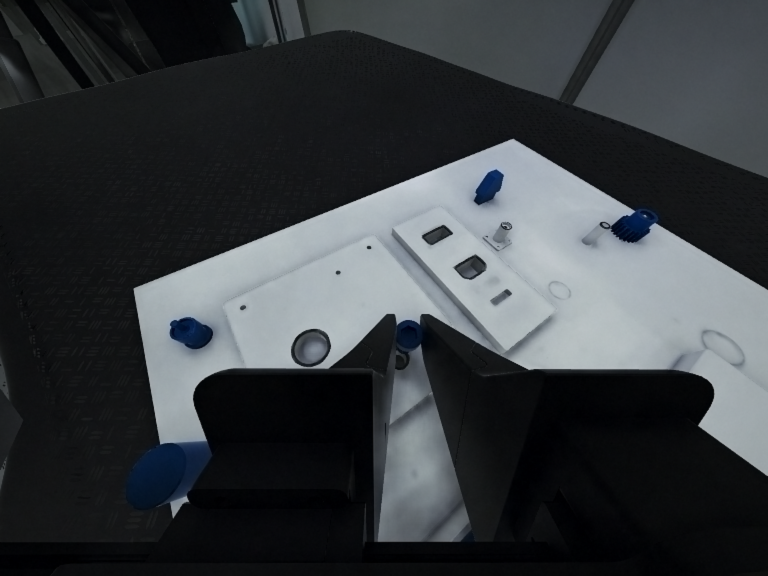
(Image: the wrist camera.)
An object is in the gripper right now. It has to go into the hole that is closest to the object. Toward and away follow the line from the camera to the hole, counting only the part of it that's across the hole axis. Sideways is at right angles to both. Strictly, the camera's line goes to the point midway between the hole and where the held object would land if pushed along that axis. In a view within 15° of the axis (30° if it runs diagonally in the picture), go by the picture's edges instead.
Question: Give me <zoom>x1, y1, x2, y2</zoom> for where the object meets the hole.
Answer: <zoom>350, 310, 450, 410</zoom>
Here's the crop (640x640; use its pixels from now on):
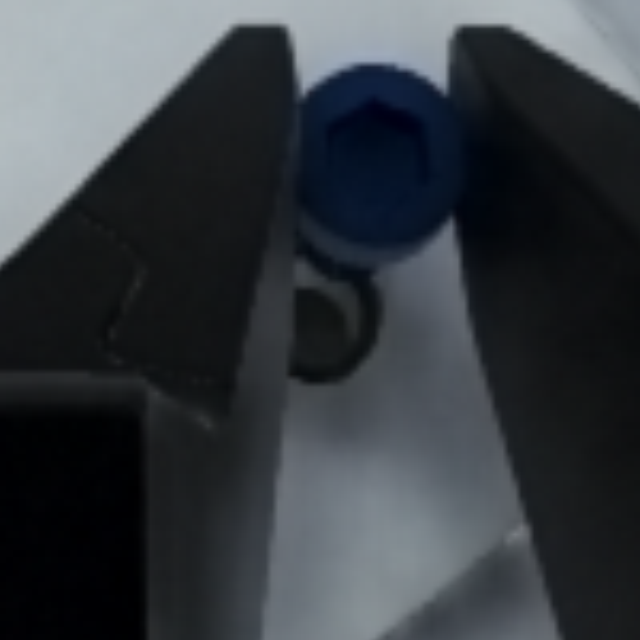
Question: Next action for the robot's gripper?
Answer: Swing the object's tail end 6° away from the viewer, pivoting on its lower end. Move the object 5 mm toward the viewer. Then slide it straight in.
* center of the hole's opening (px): (310, 308)
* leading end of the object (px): (344, 232)
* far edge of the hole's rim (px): (328, 260)
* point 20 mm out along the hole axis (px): (335, 238)
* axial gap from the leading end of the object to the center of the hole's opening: 6 mm
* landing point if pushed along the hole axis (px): (336, 254)
